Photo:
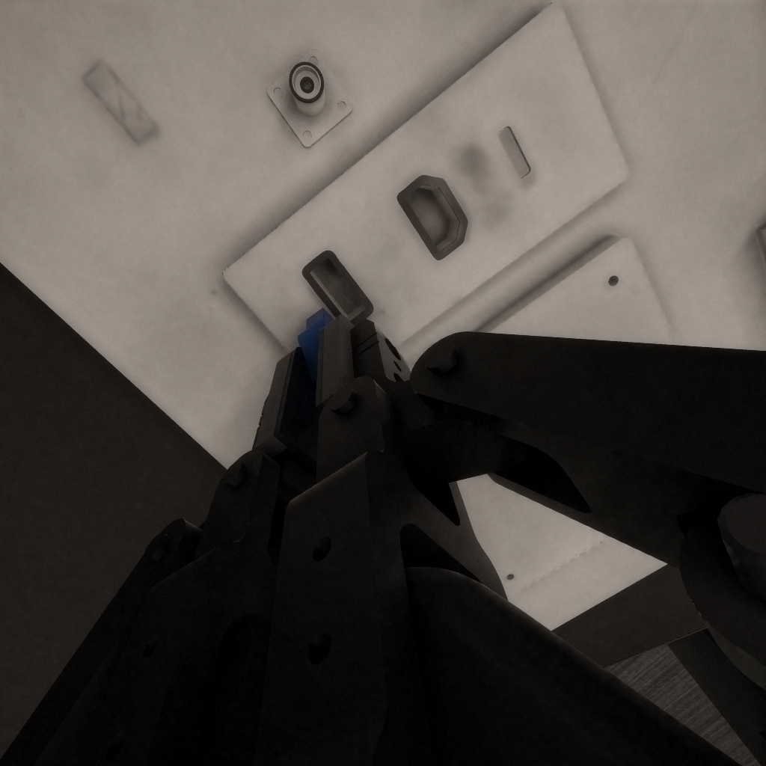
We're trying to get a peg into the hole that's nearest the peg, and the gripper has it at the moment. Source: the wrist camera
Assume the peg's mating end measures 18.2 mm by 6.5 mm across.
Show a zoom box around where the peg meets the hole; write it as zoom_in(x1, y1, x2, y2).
zoom_in(230, 220, 460, 450)
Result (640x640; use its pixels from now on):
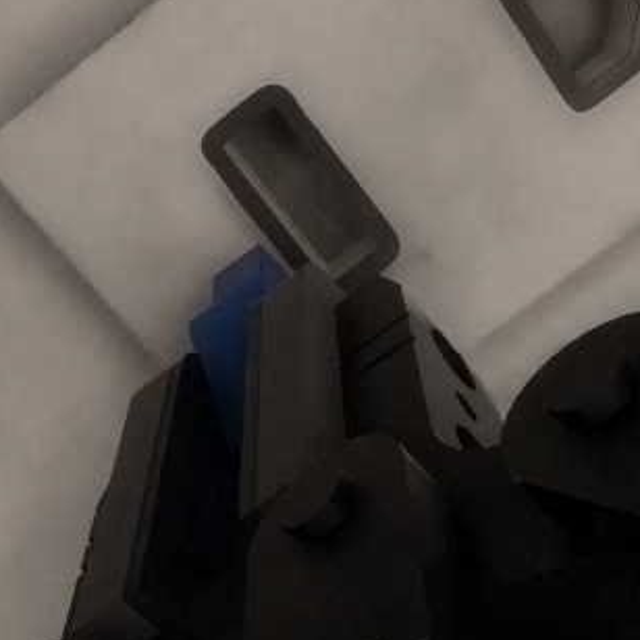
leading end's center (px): [289, 316]
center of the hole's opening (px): [302, 198]
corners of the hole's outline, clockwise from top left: [220, 146], [274, 104], [382, 246], [329, 286]
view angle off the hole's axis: 9.0°
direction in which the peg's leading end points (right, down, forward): [-0.14, -0.59, 0.79]
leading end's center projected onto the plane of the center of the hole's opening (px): [290, 305]
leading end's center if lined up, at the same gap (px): [303, 205]

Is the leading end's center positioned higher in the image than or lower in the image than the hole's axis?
lower

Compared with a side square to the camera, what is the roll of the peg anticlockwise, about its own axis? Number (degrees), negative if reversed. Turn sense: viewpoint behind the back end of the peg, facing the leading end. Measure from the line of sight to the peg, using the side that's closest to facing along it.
35.5

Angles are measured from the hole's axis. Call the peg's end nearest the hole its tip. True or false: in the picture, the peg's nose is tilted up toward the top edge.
True

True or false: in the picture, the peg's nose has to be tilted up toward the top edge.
False

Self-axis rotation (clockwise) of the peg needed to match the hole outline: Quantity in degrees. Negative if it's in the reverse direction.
1.5

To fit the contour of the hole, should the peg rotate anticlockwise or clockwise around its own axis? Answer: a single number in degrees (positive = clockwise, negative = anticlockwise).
1.5
